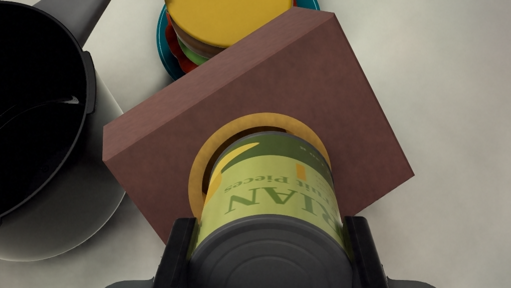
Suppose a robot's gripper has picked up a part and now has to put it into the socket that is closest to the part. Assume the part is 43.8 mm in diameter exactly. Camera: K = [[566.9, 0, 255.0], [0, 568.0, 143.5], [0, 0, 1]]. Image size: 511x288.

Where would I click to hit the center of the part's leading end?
[271, 189]
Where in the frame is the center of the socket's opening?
[262, 185]
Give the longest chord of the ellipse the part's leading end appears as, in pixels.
125
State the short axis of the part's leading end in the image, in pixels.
113
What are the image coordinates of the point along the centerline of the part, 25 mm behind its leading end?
[270, 224]
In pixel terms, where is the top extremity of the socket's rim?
[262, 126]
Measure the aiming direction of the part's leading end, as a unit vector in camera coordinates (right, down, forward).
[0.03, -0.36, 0.93]
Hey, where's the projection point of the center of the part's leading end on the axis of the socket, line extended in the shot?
[270, 196]
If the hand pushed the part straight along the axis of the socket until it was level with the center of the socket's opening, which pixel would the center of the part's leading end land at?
[263, 178]
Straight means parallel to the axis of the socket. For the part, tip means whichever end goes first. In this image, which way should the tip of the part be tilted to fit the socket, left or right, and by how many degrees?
Left, 16 degrees
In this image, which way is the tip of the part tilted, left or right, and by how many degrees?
Right, 16 degrees
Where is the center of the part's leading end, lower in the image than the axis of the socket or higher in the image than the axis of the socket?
higher
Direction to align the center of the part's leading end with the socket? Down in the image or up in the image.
down
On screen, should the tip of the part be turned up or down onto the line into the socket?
down
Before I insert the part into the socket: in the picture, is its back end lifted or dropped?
Dropped
